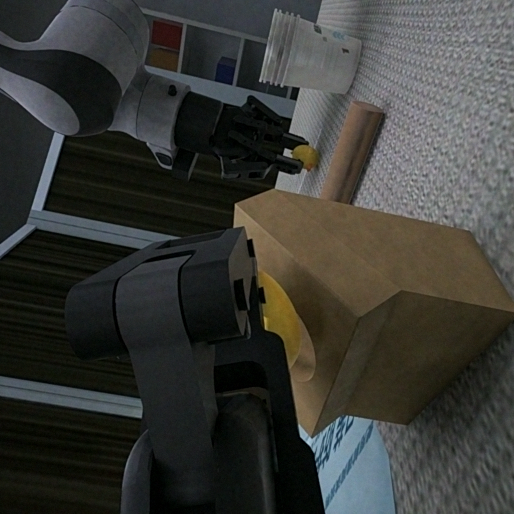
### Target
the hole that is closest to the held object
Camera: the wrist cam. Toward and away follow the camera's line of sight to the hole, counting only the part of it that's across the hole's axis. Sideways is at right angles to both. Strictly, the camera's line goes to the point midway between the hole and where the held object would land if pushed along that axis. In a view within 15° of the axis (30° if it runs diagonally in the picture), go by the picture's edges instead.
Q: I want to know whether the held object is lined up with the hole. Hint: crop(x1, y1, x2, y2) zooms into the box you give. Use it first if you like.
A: crop(130, 100, 420, 390)
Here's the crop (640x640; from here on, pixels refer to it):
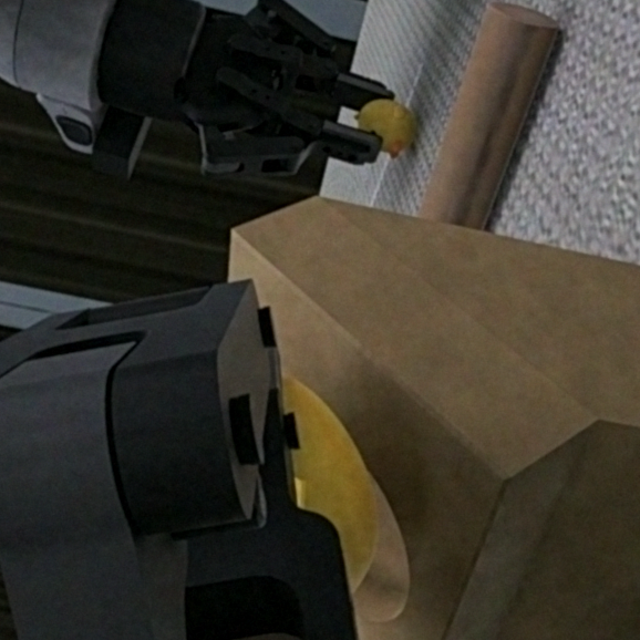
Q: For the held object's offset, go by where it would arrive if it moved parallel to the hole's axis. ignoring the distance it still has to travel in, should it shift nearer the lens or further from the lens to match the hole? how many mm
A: further from the lens, 22.7 mm
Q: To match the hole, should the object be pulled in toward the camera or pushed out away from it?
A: Pushed out
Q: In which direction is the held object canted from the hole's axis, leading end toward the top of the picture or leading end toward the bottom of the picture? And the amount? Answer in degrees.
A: 0°
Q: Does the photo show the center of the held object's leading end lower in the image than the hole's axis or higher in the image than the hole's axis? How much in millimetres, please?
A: 9.7 mm higher
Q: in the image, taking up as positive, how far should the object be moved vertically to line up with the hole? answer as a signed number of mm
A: -9.7 mm
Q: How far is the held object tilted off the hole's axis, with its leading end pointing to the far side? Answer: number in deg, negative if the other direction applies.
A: -1
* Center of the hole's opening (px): (326, 515)
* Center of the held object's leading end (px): (314, 463)
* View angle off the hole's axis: 63°
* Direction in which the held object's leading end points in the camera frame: [0.79, -0.38, 0.48]
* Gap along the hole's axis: 8.3 mm
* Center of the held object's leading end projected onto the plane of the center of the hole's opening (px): (349, 443)
